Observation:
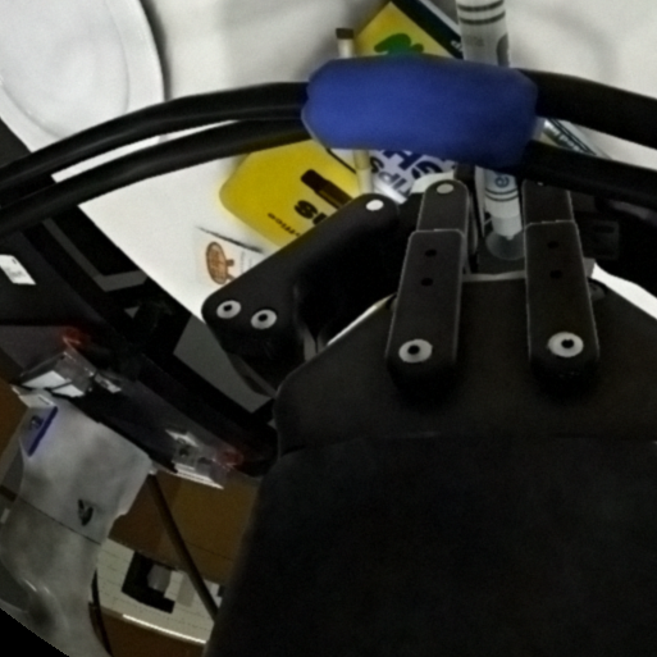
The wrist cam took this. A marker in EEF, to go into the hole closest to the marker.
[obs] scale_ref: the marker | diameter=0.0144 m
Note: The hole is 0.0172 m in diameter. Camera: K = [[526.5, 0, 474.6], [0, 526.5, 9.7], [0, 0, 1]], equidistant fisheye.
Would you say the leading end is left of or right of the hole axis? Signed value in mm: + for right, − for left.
-0.1
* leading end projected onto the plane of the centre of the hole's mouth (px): (509, 240)
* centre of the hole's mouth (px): (509, 241)
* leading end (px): (509, 238)
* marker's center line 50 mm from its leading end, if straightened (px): (518, 134)
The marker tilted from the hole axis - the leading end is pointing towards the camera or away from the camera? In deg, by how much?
away, 1°
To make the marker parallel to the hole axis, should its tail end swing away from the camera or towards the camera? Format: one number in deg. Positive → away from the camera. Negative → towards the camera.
1
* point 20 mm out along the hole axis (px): (512, 205)
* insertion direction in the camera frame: [-0.02, 0.92, 0.38]
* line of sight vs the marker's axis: 43°
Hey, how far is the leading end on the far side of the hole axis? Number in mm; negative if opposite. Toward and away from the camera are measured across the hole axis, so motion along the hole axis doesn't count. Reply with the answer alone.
0.7
